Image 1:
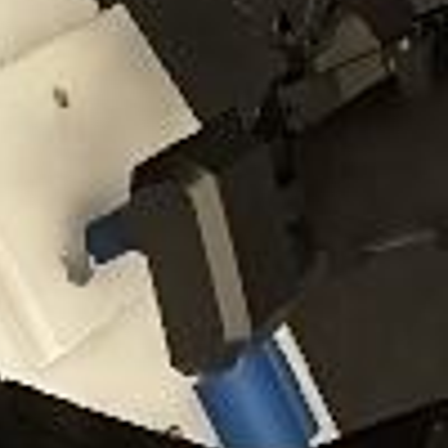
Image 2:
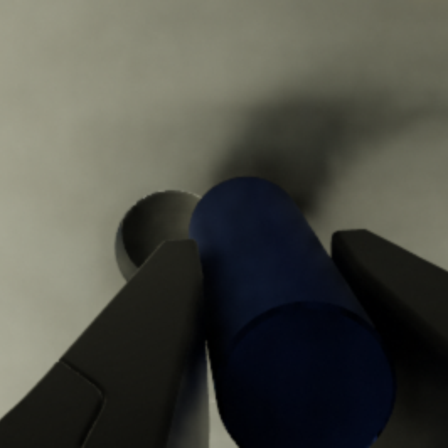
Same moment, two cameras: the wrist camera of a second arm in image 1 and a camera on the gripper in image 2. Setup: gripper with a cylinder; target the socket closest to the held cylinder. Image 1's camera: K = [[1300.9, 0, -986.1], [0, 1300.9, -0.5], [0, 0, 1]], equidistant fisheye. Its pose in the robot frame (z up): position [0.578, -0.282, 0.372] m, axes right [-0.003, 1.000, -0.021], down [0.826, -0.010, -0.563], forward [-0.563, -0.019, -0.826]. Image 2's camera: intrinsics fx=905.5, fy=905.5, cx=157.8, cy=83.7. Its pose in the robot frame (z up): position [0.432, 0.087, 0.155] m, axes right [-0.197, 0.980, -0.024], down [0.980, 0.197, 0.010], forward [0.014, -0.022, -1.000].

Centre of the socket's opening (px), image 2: (172, 247)
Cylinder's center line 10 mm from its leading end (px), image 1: (114, 234)
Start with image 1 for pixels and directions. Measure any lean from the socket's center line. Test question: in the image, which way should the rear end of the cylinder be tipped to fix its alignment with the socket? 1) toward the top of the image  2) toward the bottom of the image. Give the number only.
1
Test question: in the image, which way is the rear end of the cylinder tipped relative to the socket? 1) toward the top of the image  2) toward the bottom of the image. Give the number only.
2
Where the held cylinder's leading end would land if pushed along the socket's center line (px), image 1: (89, 249)
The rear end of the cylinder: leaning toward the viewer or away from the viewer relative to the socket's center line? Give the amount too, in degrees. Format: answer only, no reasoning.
Away, 1.5 degrees
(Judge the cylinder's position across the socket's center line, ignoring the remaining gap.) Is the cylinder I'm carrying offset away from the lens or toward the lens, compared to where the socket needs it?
It's offset away from the lens.
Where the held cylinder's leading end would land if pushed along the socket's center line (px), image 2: (243, 226)
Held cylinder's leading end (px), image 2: (245, 231)
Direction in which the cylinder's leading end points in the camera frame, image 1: [-0.04, 0.47, 0.88]
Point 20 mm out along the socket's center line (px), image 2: (170, 276)
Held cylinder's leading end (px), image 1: (97, 243)
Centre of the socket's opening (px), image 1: (76, 264)
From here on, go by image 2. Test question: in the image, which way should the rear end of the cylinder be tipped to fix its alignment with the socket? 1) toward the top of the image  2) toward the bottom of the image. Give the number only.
1
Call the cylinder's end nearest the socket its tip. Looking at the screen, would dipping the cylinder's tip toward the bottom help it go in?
Yes
